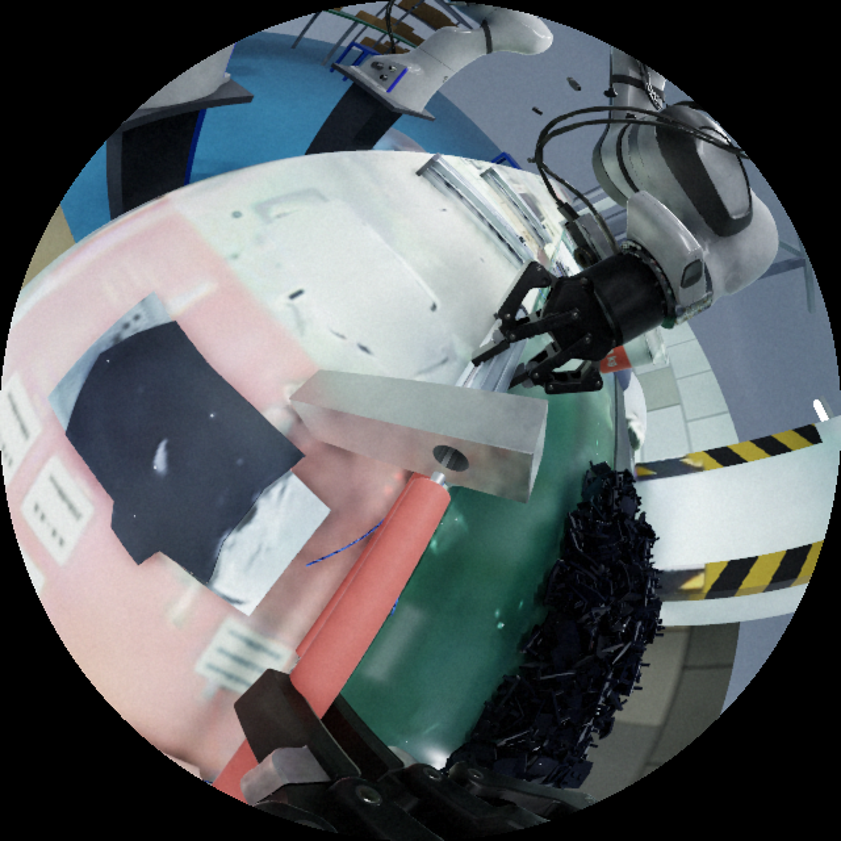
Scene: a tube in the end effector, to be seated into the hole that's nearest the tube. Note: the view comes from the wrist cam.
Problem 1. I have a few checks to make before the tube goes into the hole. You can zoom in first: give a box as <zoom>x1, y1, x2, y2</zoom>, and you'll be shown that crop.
<zoom>310, 370, 570, 630</zoom>
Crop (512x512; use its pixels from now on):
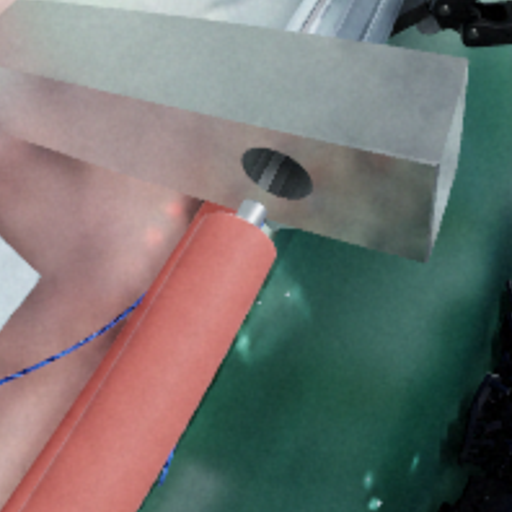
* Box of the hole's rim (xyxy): [241, 147, 312, 199]
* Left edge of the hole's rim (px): (242, 155)
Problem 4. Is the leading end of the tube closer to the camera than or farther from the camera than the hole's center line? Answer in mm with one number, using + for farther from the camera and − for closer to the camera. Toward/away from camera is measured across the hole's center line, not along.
-3
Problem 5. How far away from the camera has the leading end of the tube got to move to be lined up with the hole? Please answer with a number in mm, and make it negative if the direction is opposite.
+3
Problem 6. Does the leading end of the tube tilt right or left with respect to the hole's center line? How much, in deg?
Left, 1°
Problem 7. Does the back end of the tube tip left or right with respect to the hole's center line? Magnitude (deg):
Right, 1°
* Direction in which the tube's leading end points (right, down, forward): [0.45, -0.68, 0.58]
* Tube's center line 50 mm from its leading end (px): (111, 457)
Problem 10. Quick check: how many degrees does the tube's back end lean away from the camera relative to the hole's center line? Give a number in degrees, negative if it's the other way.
0
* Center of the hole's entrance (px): (276, 174)
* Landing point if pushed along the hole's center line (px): (278, 165)
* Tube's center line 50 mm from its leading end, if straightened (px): (107, 455)
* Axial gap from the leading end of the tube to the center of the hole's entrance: 10 mm
